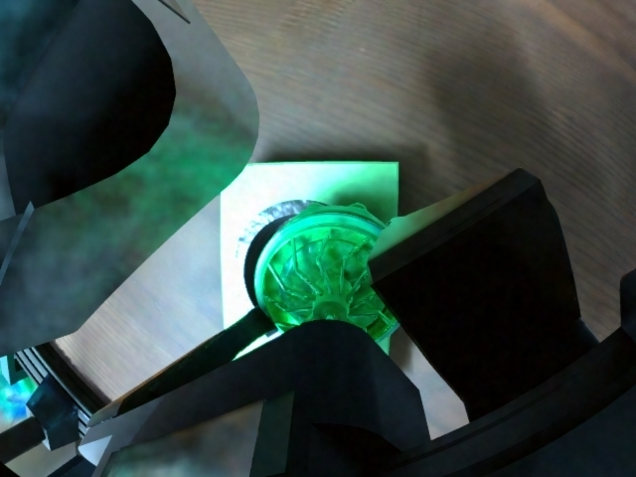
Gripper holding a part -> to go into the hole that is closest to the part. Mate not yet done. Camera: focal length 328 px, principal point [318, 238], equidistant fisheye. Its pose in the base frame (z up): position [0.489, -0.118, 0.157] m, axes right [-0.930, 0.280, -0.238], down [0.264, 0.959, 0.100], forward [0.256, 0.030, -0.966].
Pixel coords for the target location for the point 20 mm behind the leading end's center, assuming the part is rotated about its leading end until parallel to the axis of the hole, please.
[324, 274]
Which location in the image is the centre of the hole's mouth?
[300, 277]
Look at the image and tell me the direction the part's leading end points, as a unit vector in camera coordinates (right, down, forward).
[0.11, -0.35, 0.93]
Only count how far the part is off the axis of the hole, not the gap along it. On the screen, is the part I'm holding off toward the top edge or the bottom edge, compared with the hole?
top
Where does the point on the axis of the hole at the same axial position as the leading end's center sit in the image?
[295, 281]
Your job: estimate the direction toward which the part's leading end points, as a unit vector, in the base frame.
[0.05, -0.28, -0.96]
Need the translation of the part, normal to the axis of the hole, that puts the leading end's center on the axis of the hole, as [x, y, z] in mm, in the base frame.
[17.8, 2.8, 0.0]
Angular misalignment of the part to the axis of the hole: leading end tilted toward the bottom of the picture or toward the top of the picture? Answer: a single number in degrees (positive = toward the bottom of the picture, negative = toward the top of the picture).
-14.7
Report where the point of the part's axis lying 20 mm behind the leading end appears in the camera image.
[333, 290]
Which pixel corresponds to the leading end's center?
[336, 263]
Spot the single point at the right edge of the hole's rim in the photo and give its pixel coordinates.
[364, 281]
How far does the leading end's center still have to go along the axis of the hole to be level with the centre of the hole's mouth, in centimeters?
0.73 cm
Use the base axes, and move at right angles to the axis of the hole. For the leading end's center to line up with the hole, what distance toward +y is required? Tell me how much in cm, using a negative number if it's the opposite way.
0.28
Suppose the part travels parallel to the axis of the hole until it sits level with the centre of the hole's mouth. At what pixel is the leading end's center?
[340, 260]
